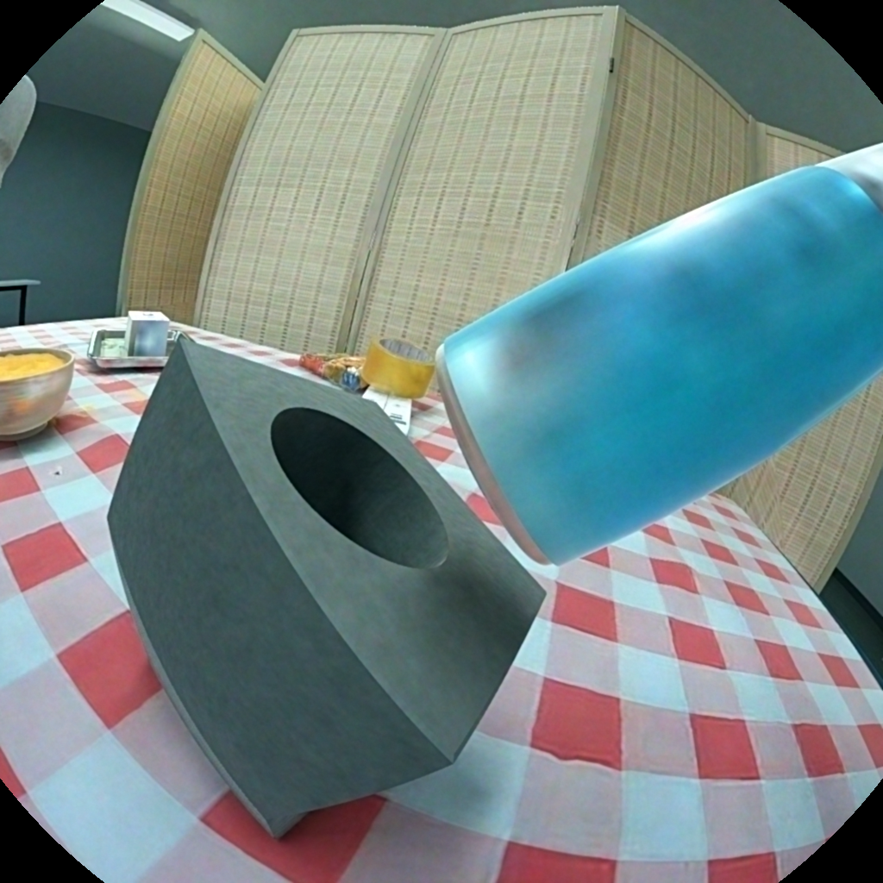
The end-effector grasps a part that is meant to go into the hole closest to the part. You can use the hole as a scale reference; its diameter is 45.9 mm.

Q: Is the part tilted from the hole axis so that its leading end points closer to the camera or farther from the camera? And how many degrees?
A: Farther, 6 deg
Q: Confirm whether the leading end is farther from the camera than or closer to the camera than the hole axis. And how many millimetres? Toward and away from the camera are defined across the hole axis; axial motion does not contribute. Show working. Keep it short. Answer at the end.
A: Leading end at (492, 456), hole at (366, 479)
Gap along the axis ≈ 22.3 mm
Pushed straight in, it lands at (413, 536)
Its miss has a component of 9.5 px closer to the camera
Scale that way ≈ 2.04 px/mm
Offset = 9.5 / 2.04 = 4.7 mm
Answer: Closer, 4.7 mm
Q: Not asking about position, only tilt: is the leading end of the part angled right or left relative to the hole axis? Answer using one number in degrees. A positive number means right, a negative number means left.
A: -19
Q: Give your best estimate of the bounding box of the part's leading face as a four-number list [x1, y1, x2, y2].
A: [427, 353, 542, 567]
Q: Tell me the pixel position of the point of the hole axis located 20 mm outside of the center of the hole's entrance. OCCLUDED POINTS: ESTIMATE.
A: (429, 408)
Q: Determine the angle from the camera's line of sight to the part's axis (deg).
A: 78 deg
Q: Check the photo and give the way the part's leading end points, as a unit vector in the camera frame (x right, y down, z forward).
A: [-0.84, 0.44, 0.30]
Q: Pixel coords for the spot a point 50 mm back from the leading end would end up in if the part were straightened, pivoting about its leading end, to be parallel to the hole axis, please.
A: (665, 266)
